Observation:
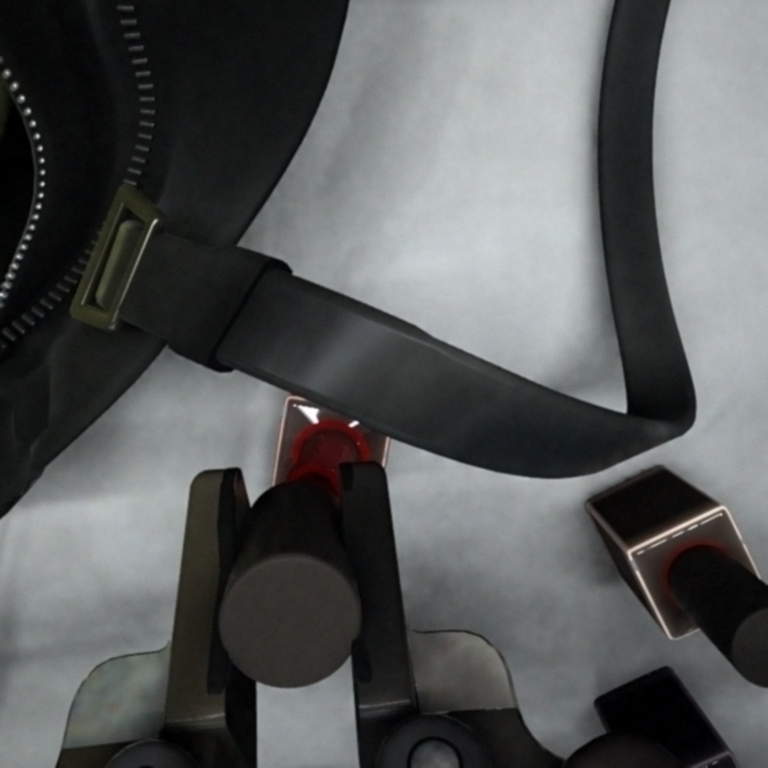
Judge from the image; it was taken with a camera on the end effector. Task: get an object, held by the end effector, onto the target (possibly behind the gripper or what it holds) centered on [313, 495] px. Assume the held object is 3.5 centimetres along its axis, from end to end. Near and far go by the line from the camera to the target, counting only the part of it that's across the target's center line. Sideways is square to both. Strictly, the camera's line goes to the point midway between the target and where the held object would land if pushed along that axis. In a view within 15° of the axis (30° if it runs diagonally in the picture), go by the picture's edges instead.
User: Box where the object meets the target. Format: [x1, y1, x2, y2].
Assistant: [180, 470, 410, 700]
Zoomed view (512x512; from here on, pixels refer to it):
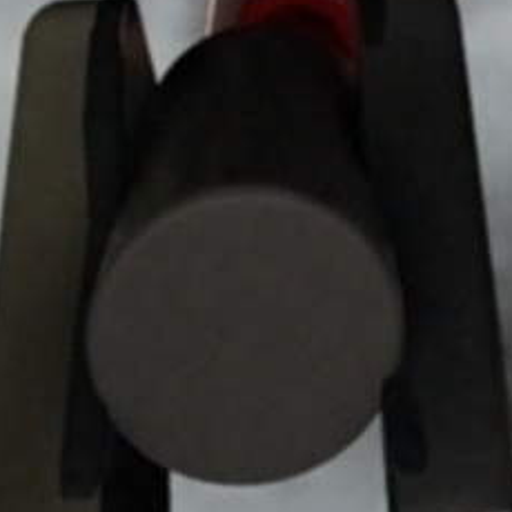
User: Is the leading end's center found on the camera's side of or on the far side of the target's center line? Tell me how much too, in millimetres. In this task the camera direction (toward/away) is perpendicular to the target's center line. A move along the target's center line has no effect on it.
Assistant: 0 mm
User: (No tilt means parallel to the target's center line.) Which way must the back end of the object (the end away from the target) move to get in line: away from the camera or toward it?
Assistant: Away from the camera
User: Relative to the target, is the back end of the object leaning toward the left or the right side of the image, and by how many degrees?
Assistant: Toward the right side, 7 degrees
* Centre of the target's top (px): (296, 56)
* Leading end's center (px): (260, 132)
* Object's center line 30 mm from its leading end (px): (249, 302)
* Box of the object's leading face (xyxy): [145, 22, 373, 241]
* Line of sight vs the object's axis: 18°
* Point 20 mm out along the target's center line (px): (262, 130)
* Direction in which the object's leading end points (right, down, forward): [-0.10, -0.12, 0.99]
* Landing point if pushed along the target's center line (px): (295, 56)
